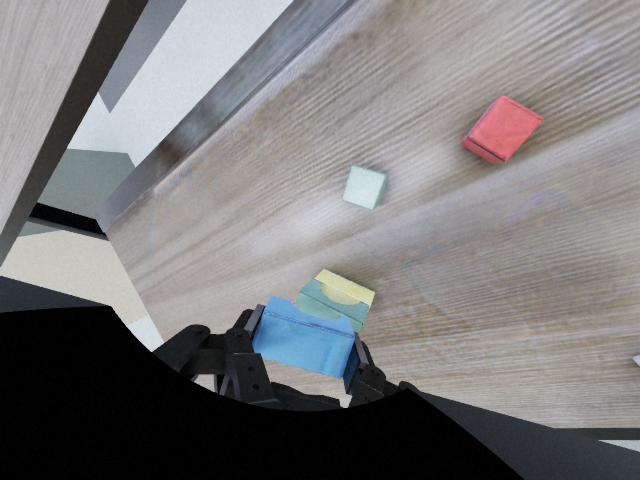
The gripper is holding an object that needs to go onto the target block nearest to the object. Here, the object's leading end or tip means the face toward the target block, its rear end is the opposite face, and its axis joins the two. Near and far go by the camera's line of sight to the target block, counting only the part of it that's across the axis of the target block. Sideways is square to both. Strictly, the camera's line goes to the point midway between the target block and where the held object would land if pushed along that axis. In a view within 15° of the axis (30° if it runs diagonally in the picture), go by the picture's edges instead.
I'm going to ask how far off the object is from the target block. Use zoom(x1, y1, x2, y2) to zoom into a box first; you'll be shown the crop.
zoom(210, 210, 380, 380)
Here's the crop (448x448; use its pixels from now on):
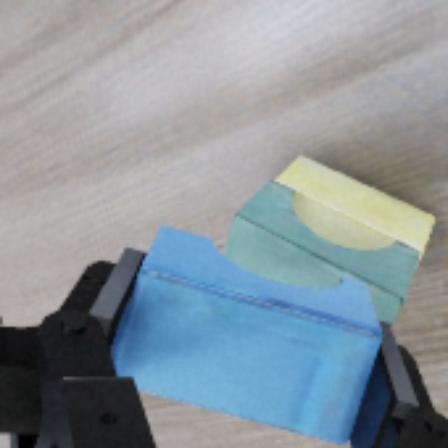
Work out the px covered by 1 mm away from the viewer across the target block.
2.4
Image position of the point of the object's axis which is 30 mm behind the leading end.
(247,358)
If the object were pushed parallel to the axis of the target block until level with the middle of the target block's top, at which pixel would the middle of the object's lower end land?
(284,255)
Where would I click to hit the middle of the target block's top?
(301,289)
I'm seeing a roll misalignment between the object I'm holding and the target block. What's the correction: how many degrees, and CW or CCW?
2° CW
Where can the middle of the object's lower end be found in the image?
(249,302)
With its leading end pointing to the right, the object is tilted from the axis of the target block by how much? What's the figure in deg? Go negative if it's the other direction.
-16
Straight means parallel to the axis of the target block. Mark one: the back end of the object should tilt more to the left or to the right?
left
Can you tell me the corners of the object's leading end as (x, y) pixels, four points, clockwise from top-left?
(161,223), (365,282), (334,378), (130,323)
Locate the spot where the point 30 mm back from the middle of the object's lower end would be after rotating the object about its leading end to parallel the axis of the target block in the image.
(195,373)
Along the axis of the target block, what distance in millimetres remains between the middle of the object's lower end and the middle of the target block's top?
27 mm
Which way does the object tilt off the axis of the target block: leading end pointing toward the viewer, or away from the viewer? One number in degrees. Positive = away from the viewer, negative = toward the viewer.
23
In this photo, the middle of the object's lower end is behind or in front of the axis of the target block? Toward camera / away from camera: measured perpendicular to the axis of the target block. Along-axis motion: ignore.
In front
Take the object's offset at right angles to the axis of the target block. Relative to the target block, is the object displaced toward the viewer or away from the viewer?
Toward the viewer
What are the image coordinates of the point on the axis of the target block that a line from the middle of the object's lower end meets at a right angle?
(268,341)
